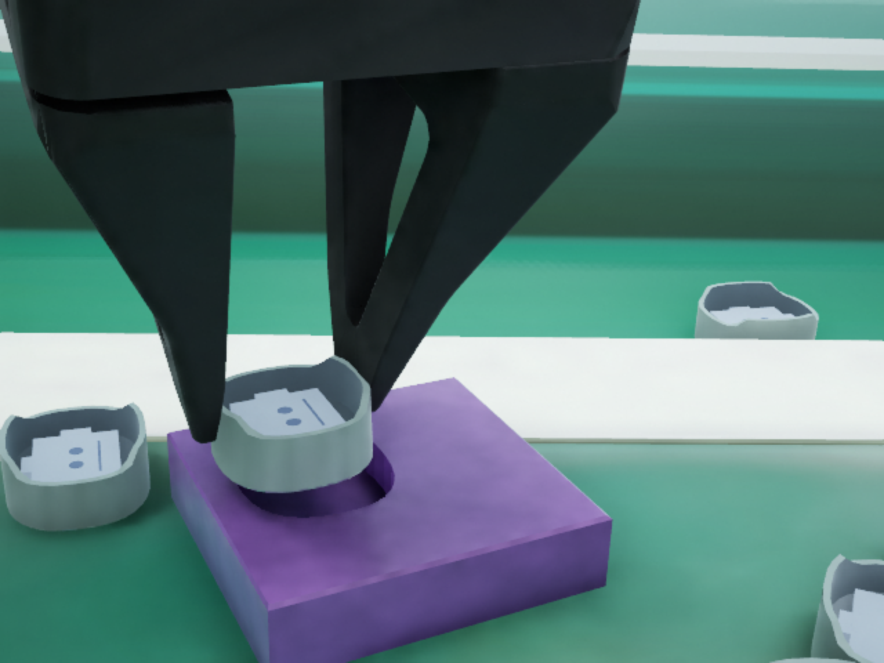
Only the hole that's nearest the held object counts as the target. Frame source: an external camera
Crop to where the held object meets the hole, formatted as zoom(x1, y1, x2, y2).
zoom(130, 343, 450, 663)
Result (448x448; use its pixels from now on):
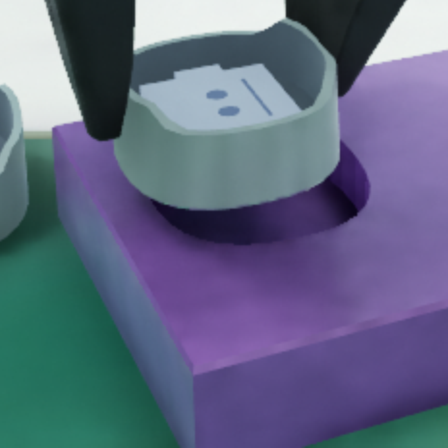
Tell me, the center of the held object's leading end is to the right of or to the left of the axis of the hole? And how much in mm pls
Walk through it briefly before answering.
Lower end at [226, 152], hole at [254, 175]
Gap along the axis ≈ 4.8 mm
Pushed straight in, it lands at [227, 187]
Its miss has a component of 27.5 px to the left
Scale that way ≈ 8.36 px/mm
Offset = 27.5 / 8.36 = 3.3 mm
Answer: 3.3 mm left
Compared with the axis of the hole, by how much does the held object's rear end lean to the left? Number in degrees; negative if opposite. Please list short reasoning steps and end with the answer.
Lower end at [226, 152]
10 mm back along its center line: [221, 75]
If it were straight, that would be at [224, 77]
The difference has a component of 3.3 px to the left
At about 8.67 px/mm, that's 3.3 / 8.67 = 0.4 mm
Its rear end leans asin(0.4 / 10) = 2° that way, so its lower end points to the right
Answer: +2
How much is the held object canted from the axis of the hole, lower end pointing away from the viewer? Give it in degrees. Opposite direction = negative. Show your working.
If it were straight, the held object would be seen about 60° from end-on
It's seen about 63° from end-on
Its rear end leans 63 - 60 = 3° away from the viewer, so its lower end points toward the viewer
Answer: -3
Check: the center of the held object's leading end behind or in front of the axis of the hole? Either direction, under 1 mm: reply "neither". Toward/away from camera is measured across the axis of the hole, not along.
In front
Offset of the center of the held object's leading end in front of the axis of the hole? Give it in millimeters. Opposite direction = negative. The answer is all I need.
+2.5
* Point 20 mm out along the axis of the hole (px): [251, 26]
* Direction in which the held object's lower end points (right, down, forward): [0.01, 0.93, 0.36]
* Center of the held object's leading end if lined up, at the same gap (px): [253, 140]
